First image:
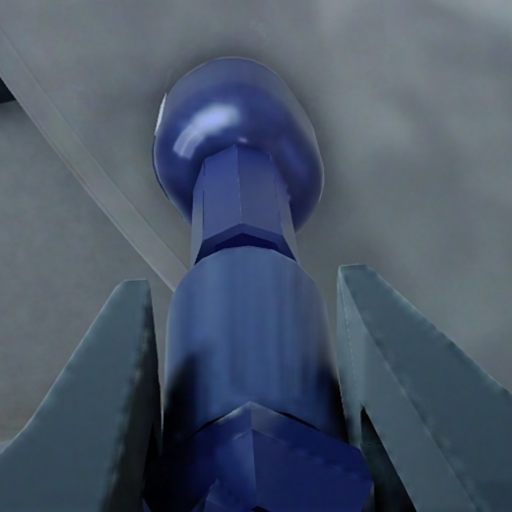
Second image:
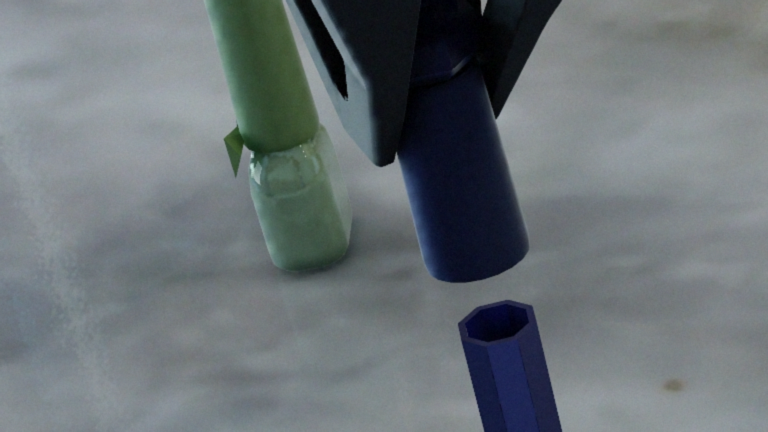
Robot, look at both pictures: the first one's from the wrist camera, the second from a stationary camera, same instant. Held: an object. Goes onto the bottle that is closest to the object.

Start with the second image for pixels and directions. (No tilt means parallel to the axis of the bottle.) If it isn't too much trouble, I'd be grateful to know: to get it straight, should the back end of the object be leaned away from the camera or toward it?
Toward

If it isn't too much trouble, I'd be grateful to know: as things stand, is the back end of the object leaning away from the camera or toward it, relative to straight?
Away
